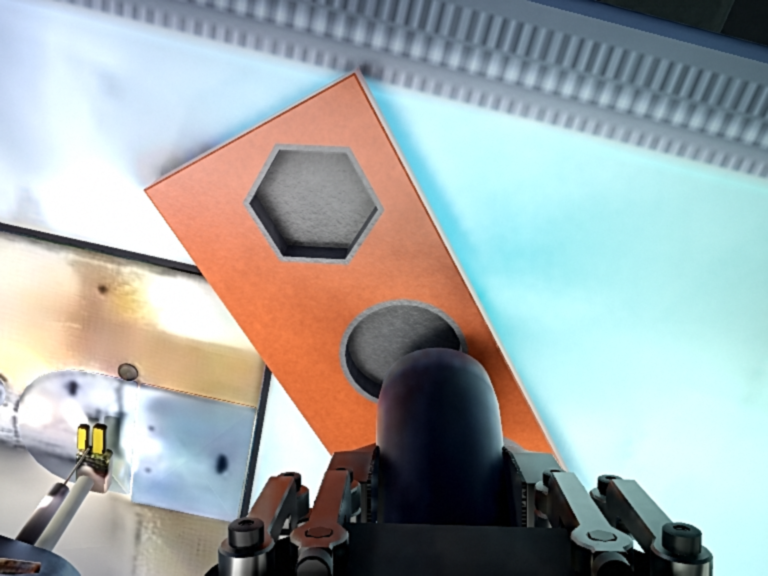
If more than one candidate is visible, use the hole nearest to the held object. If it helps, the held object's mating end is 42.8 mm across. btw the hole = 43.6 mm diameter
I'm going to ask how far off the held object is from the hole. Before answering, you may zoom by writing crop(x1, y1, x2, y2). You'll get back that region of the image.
crop(340, 240, 660, 560)
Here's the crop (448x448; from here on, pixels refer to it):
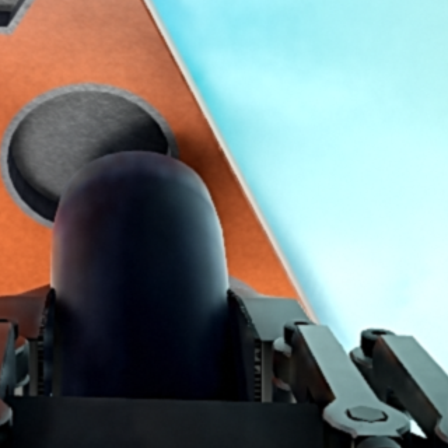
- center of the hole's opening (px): [88, 163]
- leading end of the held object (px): [134, 205]
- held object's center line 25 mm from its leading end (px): [138, 275]
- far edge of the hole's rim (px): [90, 230]
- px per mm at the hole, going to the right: 3.7
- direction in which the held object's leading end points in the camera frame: [0.03, -0.57, 0.82]
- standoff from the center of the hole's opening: 2.6 mm
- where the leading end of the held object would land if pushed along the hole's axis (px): [134, 199]
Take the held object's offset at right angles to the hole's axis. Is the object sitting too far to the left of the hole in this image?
No
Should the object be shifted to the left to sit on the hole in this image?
Yes
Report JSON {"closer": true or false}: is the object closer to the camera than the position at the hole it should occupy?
{"closer": false}
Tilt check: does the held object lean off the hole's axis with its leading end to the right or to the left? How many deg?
0°
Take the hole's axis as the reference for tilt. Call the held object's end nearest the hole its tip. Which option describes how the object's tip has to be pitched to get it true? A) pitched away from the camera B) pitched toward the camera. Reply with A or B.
A
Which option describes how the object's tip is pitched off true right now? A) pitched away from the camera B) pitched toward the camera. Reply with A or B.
B
